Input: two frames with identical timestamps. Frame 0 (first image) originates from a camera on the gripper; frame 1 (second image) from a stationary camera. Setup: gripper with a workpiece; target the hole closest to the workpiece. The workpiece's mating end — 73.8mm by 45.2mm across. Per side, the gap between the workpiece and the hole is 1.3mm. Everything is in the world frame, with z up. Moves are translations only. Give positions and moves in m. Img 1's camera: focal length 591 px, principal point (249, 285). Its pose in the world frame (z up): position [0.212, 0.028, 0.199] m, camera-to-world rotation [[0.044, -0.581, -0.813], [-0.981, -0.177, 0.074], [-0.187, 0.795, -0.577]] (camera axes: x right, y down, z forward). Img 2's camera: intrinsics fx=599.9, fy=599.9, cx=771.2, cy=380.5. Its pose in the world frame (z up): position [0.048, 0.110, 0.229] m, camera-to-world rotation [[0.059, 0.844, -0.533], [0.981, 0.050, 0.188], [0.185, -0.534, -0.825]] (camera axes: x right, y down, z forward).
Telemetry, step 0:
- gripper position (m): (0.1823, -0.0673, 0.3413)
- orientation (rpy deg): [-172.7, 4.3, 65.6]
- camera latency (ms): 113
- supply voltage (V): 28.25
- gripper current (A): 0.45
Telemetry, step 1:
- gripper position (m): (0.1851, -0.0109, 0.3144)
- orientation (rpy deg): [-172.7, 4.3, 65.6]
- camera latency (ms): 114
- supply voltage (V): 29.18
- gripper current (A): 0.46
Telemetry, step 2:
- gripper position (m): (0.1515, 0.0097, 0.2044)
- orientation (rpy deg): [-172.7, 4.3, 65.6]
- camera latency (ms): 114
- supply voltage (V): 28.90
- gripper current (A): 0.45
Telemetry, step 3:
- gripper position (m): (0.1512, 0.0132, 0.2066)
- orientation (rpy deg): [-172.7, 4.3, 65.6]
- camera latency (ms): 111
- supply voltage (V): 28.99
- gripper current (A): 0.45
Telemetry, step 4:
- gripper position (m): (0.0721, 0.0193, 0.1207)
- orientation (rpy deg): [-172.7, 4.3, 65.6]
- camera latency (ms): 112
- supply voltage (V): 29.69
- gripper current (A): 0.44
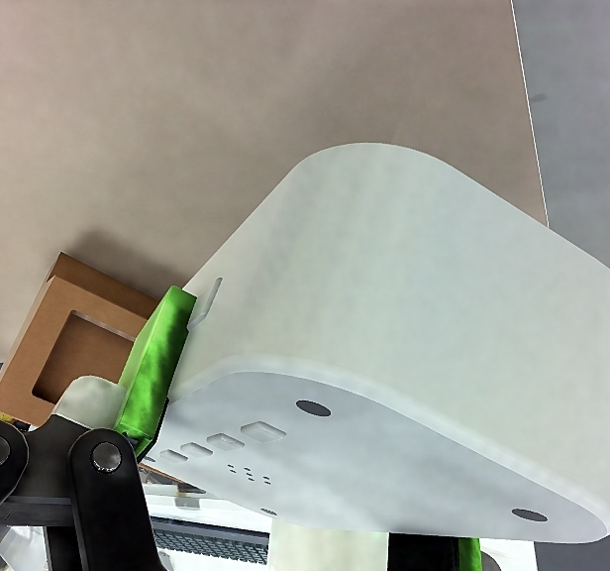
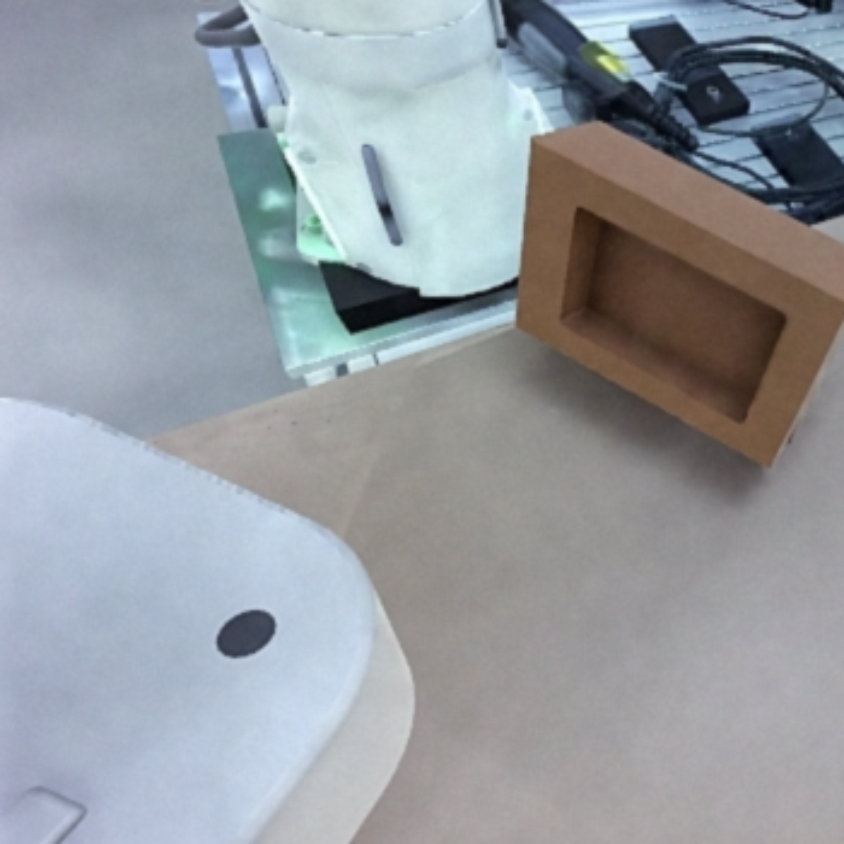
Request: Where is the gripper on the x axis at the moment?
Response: 0.0721
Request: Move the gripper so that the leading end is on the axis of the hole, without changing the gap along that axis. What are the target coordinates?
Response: (0.0806, 0.0269, 0.1109)
